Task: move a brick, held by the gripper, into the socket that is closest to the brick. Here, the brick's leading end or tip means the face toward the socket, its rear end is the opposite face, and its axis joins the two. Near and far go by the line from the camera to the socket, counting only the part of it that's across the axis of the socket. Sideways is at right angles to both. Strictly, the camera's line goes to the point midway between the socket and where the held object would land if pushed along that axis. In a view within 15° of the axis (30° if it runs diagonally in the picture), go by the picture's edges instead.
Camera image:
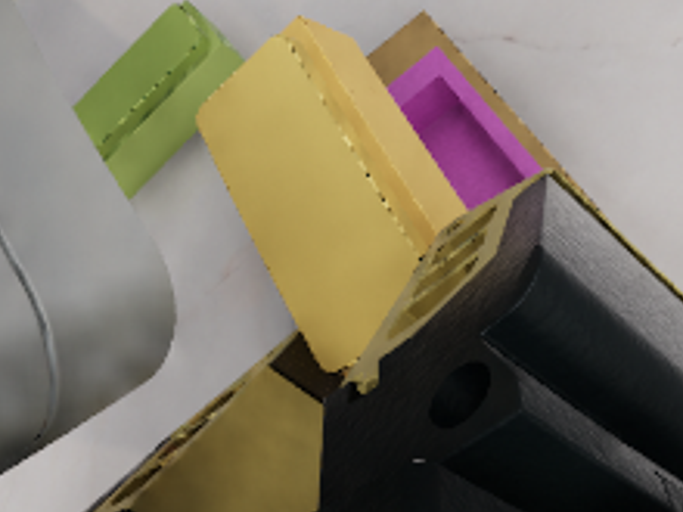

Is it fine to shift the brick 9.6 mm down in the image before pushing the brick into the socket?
Not yet. That move goes the wrong way. Tilt the brick's rear end 15 degrees up in the image and 8 degrees away from the camera, pivoting on its leading end. Twist it 5 degrees counterclockwise, as seen from its rear end. Shift the brick 9.6 mm up in the image. Then guide it straight in.

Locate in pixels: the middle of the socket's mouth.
[453, 211]

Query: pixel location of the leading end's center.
[372, 205]

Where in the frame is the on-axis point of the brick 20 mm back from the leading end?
[313, 198]

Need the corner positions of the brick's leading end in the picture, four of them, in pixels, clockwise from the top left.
[253, 130], [353, 37], [524, 292], [395, 382]

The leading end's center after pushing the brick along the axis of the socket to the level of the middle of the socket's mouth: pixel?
[427, 244]

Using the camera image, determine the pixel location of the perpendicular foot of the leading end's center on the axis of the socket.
[402, 167]
